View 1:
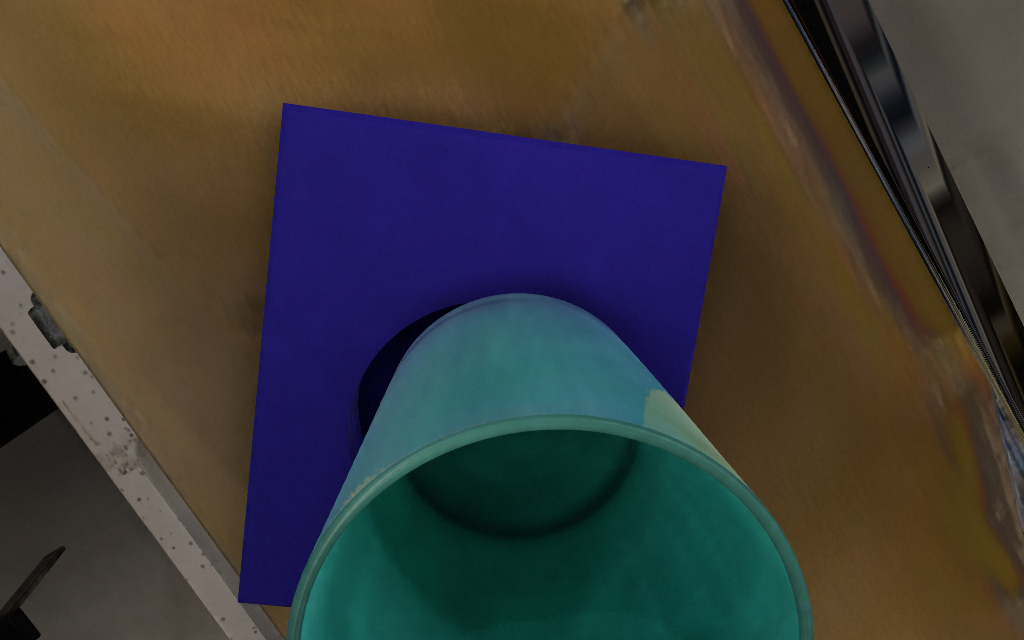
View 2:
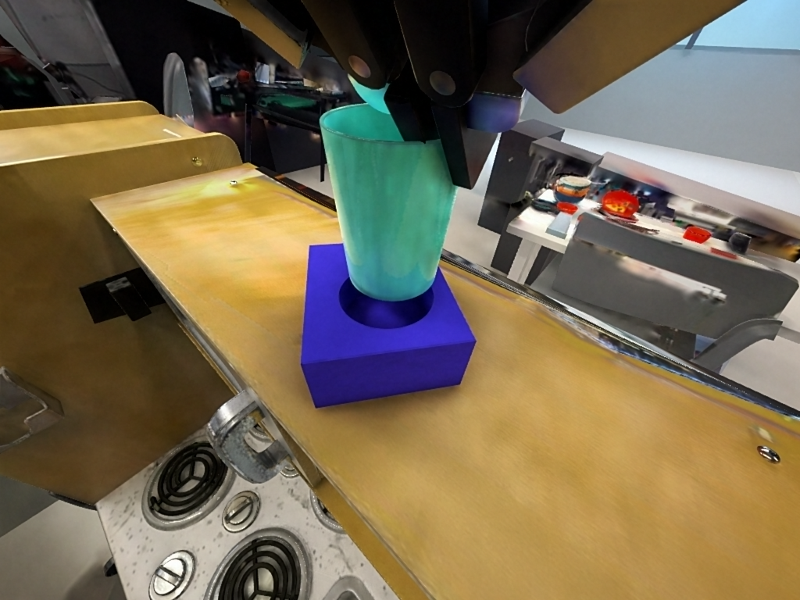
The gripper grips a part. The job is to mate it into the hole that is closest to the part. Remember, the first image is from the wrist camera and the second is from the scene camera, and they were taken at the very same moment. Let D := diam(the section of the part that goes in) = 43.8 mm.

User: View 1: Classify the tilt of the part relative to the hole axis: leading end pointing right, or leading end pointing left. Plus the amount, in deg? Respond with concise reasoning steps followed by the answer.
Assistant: Leading end at (517, 418)
50 mm back along its center line: (539, 569)
If it were straight, that would be at (552, 556)
The difference has a component of 15.3 px left
At about 9.29 px/mm, that's 15.3 / 9.29 = 1.6 mm
Its back end leans asin(1.6 / 50) = 2° that way, so its leading end points right
Final answer: Right, 2 degrees
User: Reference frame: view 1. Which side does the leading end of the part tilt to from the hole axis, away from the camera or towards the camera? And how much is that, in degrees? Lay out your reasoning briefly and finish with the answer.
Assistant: Leading end at (517, 418)
50 mm back along its center line: (539, 569)
If it were straight, that would be at (552, 556)
The difference has a component of 9.7 px away from the camera
At about 8.61 px/mm, that's 9.7 / 8.61 = 1.1 mm
Its back end leans asin(1.1 / 50) = 1° that way, so its leading end points towards the camera
Final answer: Towards, 1 degree
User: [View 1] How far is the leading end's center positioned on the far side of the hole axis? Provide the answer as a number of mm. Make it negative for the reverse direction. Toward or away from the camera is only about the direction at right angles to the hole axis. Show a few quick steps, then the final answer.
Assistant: View 1: leading end at (517, 418), hole at (487, 435)
View 2: leading end at (392, 272), hole at (386, 293)
Let g be the gap along the axis, d the offset away from view 1's camera, and s the offset to the right in view 1
s ≈ 5.4 mm
In view 1 it looks -2.0 mm out along the axis: 0.32 g + 0.95 d - 0.05 s = -2.0
In view 2 it looks 10.3 mm out along the axis: 0.75 g - 0.58 d + 0.32 s = 10.3
Solving: g = 8.0 mm, d = -4.5 mm
Final answer: -4.5
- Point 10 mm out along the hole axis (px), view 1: (490, 455)
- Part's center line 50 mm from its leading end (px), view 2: (394, 166)
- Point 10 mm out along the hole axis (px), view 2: (387, 277)
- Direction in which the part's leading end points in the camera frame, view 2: [-0.03, 0.71, 0.71]
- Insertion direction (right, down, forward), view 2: [-0.05, 0.73, 0.68]
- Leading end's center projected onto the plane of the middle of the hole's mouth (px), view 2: (392, 284)
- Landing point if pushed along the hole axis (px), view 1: (513, 404)
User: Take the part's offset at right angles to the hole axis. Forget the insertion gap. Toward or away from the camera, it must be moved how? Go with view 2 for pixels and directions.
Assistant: Toward the camera
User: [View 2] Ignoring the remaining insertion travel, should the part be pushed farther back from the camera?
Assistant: No.
